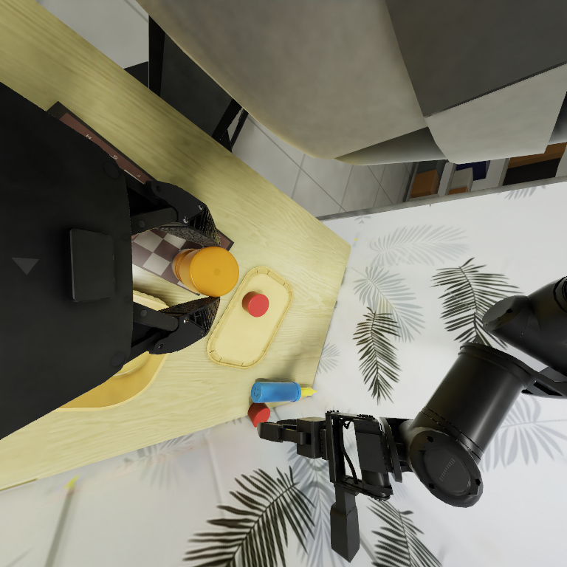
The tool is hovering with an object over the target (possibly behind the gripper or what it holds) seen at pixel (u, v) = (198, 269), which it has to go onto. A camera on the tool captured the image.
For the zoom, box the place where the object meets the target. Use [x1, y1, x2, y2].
[120, 230, 220, 330]
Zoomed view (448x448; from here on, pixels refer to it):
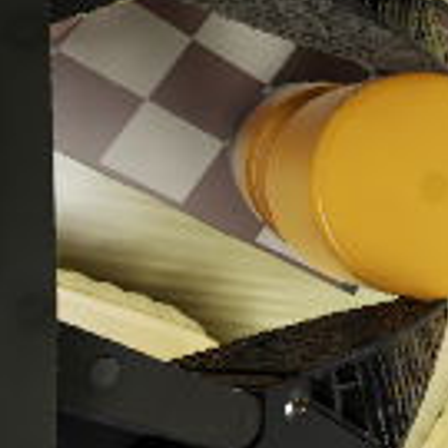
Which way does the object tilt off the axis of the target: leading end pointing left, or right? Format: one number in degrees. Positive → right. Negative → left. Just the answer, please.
-7
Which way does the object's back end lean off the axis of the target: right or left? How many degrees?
right, 7 degrees
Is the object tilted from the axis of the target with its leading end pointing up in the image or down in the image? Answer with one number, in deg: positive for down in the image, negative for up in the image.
6
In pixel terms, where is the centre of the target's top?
(352, 175)
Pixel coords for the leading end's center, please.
(377, 186)
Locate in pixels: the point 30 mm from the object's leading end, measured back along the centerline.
(423, 187)
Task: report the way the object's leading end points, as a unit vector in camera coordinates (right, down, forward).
[-0.70, -0.06, 0.71]
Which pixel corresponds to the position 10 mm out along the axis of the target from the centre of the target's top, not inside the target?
(360, 179)
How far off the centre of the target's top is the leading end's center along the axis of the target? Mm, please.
Unclear when looking along the axis: roughly 20 to 47 mm. A side view would settle it.
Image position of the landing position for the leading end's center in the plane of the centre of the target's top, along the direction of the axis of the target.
(352, 174)
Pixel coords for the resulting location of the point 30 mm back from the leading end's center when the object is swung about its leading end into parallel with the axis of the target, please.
(409, 201)
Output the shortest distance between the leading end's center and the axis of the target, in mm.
0.4 mm
